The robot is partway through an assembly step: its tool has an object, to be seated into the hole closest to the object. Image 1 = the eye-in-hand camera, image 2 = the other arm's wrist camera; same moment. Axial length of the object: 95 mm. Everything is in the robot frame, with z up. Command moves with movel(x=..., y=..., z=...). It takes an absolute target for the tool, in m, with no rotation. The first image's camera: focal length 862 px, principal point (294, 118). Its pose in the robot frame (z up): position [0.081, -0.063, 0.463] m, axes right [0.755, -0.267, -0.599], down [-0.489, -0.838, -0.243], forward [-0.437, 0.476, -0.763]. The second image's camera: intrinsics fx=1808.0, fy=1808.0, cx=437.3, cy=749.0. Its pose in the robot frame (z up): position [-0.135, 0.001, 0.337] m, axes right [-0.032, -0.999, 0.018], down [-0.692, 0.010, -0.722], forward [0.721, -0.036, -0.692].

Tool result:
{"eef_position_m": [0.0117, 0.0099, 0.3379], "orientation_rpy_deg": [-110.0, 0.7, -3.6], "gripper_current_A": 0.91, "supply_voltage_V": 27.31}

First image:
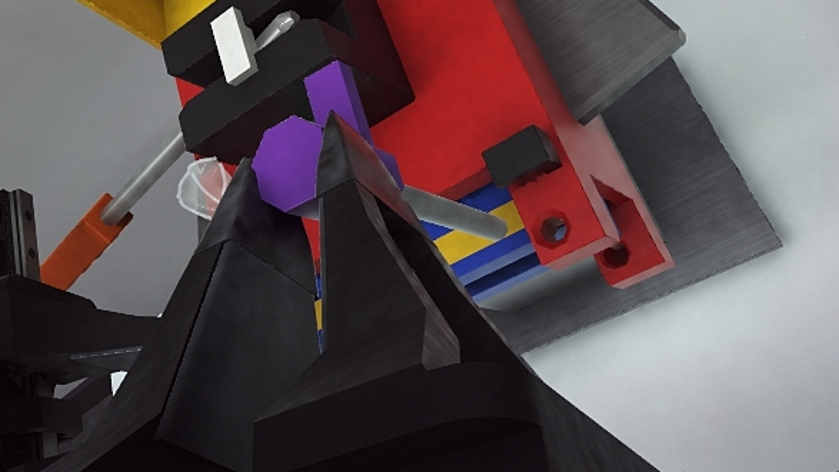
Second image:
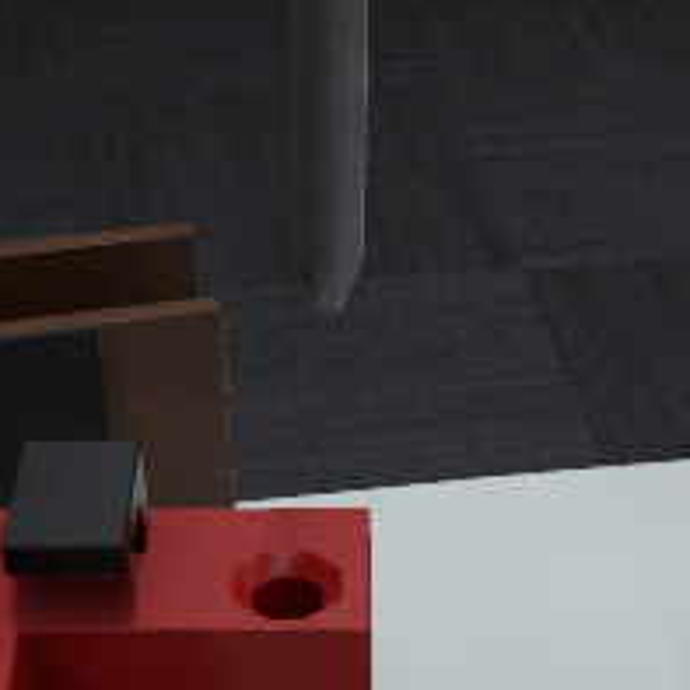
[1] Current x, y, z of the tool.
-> [0.0117, 0.0099, 0.3379]
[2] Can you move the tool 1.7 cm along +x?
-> movel(x=0.0287, y=0.0099, z=0.3379)
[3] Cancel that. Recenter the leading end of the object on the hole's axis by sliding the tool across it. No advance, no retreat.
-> movel(x=0.0138, y=0.0150, z=0.3379)
